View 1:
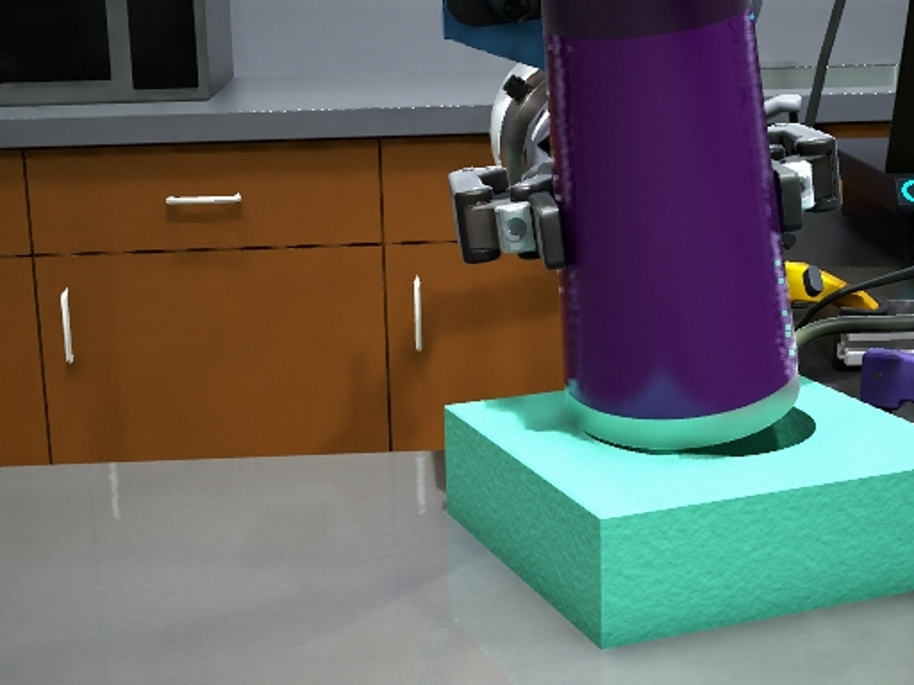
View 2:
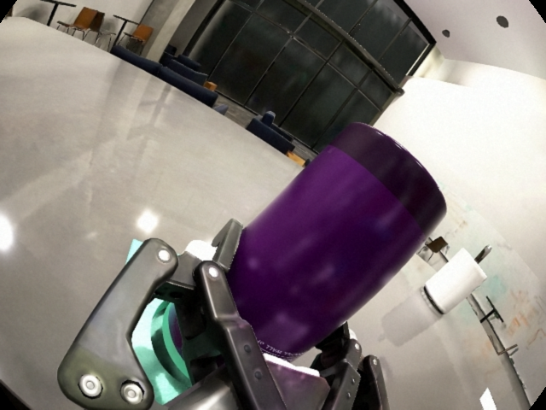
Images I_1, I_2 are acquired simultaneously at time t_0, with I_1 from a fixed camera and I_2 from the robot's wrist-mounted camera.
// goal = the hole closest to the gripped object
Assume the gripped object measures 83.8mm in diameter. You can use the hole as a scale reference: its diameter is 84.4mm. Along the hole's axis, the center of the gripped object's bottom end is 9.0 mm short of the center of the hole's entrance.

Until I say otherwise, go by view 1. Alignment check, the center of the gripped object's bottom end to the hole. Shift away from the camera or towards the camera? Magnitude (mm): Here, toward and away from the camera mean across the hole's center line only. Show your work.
View 1: leading end at [682, 396], hole at [696, 422]
View 2: leading end at [216, 339], hole at [206, 337]
Let g be the gap along the axis, d the offset away from view 1's camera, and s the offset to the right in view 1
s ≈ -5.3 mm
In view 1 it looks 9.1 mm out along the axis: 0.96 g + 0.29 d = 9.1
In view 2 it looks 4.3 mm out along the axis: 0.49 g - 0.84 d - 0.24 s = 4.3
Solving: g = 9.0 mm, d = 1.6 mm
Answer: 1.6 mm towards

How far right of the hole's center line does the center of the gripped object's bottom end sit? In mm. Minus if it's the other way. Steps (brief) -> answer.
Leading end at [682, 396], hole at [696, 422]
Gap along the axis ≈ 9.0 mm
Pushed straight in, it lands at [682, 420]
Its miss has a component of 14.7 px left
Scale that way ≈ 2.79 px/mm
Offset = 14.7 / 2.79 = 5.3 mm
Answer: -5.3

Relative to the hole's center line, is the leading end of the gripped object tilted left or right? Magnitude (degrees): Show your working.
Leading end at [682, 396]
50 mm back along its center line: [669, 268]
If it were straight, that would be at [683, 261]
The difference has a component of 13.1 px left
At about 2.87 px/mm, that's 13.1 / 2.87 = 4.6 mm
Its back end leans asin(4.6 / 50) = 5° that way, so its leading end points right
Answer: 5° right

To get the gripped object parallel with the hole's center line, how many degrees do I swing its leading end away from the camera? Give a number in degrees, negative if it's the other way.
-10
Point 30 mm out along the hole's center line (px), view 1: [697, 341]
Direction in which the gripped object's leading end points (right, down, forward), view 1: [0.14, 0.91, 0.39]
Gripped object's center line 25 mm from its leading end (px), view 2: [236, 324]
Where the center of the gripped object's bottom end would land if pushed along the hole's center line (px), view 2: [211, 343]

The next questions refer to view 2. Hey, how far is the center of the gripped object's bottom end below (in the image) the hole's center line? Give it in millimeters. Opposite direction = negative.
3.0
